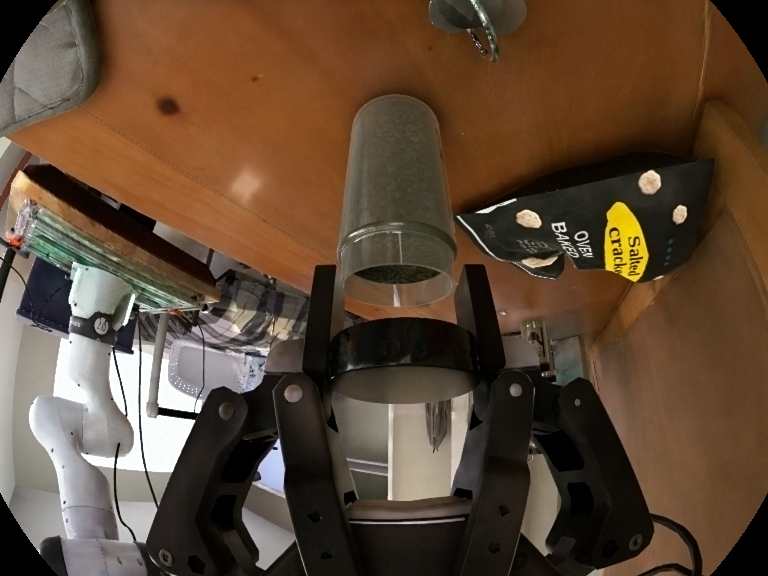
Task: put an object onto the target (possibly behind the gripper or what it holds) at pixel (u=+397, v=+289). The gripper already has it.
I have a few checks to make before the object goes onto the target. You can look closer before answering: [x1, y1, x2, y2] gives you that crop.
[300, 210, 550, 460]
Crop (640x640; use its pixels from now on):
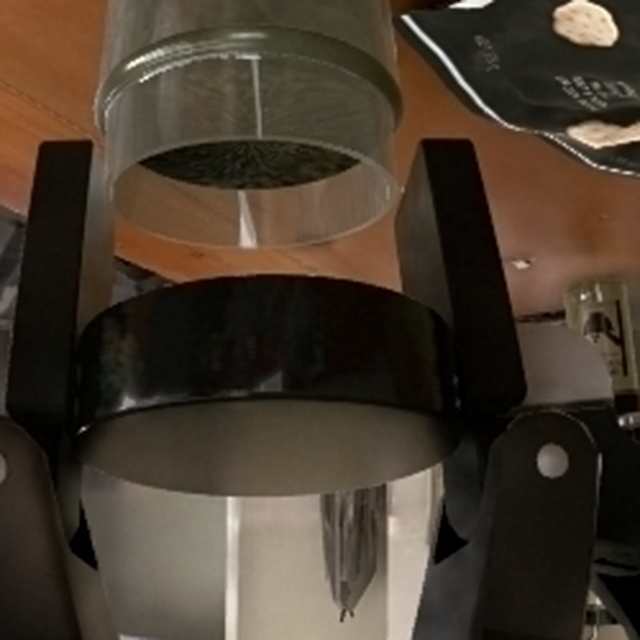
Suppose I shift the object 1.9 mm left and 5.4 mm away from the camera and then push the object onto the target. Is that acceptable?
Not yet. Swing the object's tail end 11 deg away from the camera, pivoting on its leading end. Then make that move, and slide it straight on.
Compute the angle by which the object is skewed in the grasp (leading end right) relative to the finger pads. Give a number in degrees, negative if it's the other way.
1
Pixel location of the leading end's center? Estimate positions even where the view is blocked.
(265, 360)
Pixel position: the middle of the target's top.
(249, 202)
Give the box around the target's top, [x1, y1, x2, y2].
[101, 135, 397, 249]
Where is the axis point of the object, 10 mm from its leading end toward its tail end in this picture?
(266, 440)
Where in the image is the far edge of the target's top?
(250, 249)
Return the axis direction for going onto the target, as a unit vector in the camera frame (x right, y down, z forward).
[0.01, -0.93, 0.38]
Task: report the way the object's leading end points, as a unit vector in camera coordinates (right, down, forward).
[0.02, -0.83, 0.56]
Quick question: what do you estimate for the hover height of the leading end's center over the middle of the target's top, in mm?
22.5 mm
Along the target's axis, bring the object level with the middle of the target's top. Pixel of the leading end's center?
(263, 186)
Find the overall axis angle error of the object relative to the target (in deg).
11 deg
